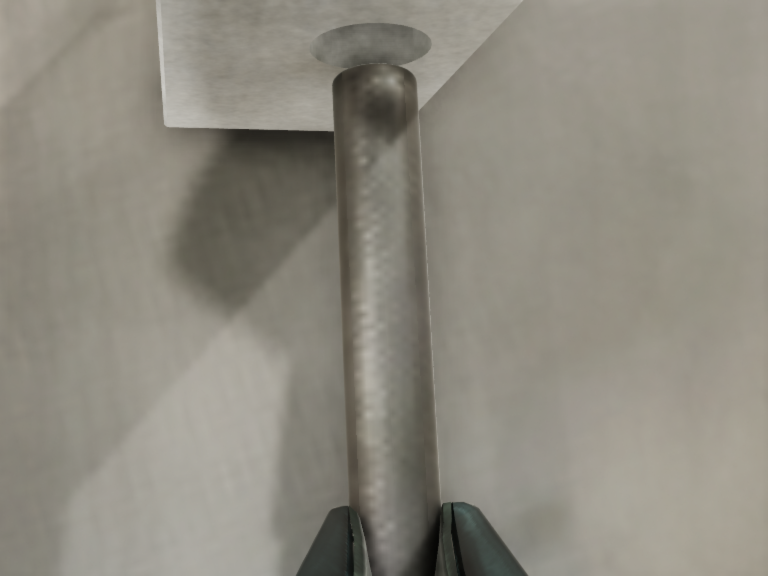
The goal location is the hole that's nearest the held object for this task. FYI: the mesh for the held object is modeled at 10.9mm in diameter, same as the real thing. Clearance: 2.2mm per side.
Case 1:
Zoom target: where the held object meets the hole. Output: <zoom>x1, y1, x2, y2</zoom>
<zoom>140, 0, 580, 440</zoom>
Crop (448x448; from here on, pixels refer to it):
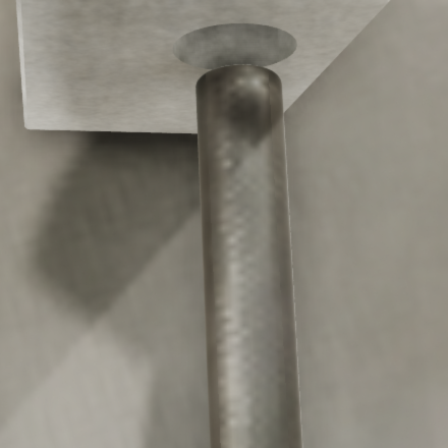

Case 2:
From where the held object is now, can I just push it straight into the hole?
Not yet. Swing the held object's rear end 5 degrees away from the camera, pivoting on its leading end. Shift the held object 3 mm towards the camera. Then slide it straight in.

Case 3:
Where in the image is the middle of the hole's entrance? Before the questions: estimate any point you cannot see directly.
(234, 48)

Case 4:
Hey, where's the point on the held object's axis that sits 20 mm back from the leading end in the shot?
(245, 234)

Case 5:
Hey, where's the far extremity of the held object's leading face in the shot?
(239, 97)

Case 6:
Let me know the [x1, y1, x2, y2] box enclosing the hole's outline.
[172, 23, 296, 70]

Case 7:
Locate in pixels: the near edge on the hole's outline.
(233, 23)

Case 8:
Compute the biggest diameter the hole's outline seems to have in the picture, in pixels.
125

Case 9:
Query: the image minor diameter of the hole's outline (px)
47

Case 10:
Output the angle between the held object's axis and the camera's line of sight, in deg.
66

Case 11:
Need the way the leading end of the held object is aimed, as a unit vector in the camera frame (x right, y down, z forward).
[-0.05, -0.99, 0.16]

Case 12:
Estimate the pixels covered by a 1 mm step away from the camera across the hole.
3.1

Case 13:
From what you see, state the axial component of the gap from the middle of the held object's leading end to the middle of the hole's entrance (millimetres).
3

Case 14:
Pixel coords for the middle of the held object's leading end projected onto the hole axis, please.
(236, 73)
